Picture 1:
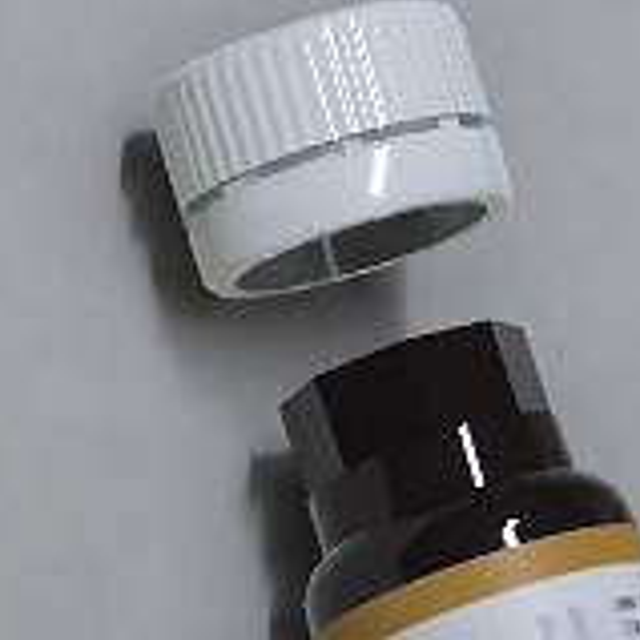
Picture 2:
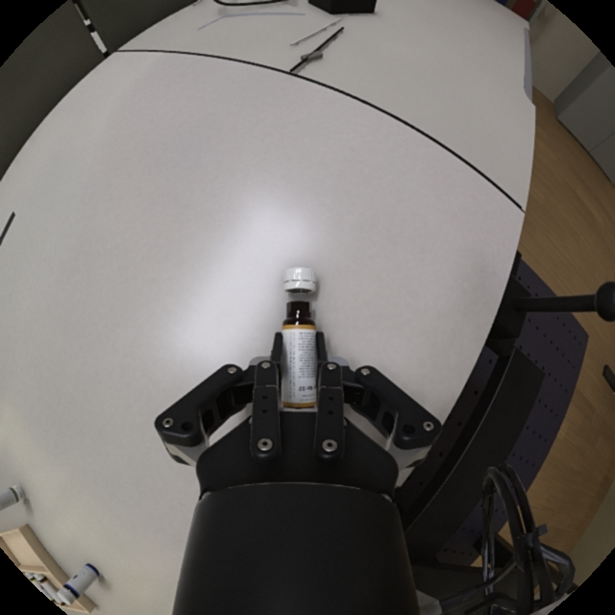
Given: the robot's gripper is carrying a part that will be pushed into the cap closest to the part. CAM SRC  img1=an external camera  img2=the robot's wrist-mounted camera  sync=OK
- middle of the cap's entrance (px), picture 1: (360, 247)
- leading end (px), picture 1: (400, 366)
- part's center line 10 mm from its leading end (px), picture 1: (446, 499)
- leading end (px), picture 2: (299, 303)
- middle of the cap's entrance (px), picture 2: (299, 291)
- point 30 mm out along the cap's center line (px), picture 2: (299, 333)
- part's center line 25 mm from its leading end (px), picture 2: (299, 338)
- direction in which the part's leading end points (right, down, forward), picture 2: [0.00, -0.99, 0.17]
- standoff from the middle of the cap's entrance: 9 mm
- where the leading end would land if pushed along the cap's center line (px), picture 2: (299, 290)
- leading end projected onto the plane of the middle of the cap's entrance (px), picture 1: (362, 245)
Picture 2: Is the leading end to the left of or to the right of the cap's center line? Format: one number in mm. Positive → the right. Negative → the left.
0
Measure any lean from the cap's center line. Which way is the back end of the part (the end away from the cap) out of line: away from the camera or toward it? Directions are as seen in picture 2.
Toward it
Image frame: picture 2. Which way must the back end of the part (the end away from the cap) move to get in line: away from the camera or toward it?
Away from the camera
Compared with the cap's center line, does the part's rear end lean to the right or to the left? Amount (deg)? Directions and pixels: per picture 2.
0.3° right
